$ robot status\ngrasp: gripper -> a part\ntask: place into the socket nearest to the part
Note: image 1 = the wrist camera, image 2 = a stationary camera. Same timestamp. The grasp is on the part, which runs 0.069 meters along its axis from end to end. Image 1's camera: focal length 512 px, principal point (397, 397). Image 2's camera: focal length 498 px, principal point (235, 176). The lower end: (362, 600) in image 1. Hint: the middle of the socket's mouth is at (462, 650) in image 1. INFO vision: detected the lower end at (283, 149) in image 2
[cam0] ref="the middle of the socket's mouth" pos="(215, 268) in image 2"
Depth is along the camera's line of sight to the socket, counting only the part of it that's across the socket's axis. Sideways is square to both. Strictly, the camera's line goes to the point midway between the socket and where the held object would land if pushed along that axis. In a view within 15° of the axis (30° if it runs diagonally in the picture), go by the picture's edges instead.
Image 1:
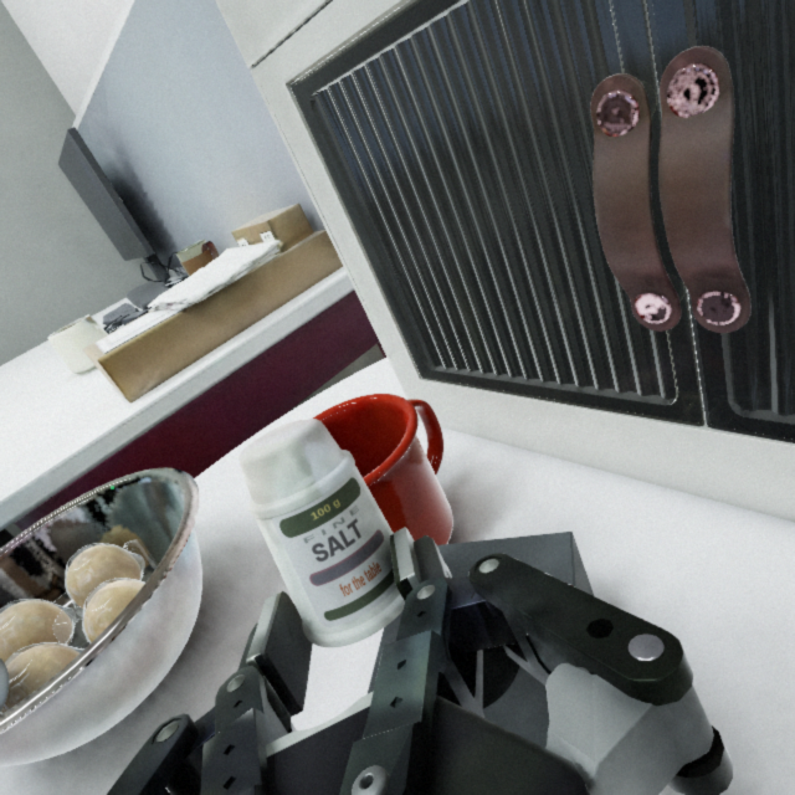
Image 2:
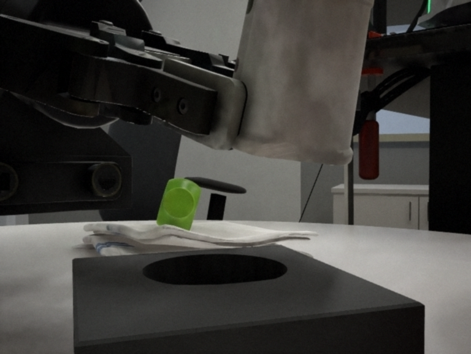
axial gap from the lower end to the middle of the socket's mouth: 37.1 mm
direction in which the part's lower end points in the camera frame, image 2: [-0.17, 0.95, 0.25]
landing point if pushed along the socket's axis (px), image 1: (402, 658)
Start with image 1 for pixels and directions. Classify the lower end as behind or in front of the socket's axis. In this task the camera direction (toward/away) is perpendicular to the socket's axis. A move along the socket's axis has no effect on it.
behind
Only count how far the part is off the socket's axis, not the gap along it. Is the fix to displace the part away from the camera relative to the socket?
No
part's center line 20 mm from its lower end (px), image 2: (295, 89)
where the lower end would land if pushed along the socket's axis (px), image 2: (283, 260)
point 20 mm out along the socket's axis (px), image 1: (444, 619)
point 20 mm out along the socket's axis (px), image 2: (214, 204)
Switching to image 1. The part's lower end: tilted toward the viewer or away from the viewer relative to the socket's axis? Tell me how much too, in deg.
15° toward
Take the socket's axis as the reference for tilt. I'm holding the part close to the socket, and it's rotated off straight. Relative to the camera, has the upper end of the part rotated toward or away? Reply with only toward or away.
away
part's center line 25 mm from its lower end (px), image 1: (332, 542)
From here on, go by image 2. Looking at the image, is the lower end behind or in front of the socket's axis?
behind
